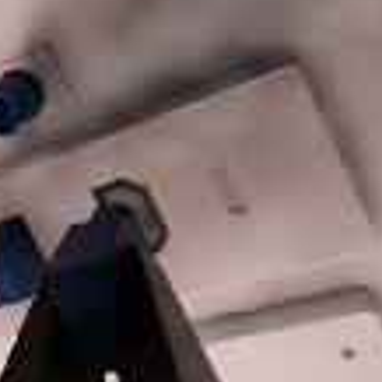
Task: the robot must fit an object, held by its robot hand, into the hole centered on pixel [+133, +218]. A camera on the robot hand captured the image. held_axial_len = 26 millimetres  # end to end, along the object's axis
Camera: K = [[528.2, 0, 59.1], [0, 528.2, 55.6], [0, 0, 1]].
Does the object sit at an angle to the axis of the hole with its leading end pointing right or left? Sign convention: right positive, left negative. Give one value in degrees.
+1

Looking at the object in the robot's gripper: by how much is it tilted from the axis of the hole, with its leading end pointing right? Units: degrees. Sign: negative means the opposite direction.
+1

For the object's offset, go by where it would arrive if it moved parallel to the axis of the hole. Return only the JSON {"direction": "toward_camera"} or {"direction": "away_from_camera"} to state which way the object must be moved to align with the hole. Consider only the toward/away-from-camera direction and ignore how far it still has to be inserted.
{"direction": "away_from_camera"}

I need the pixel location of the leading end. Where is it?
(126, 237)

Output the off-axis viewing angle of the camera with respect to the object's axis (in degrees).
34°

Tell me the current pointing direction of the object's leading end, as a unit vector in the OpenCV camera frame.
[0.32, -0.23, 0.92]

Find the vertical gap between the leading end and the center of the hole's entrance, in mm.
28.4 mm

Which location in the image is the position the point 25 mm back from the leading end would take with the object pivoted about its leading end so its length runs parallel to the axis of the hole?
(99, 314)

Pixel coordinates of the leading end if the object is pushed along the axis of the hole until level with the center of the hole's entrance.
(146, 180)
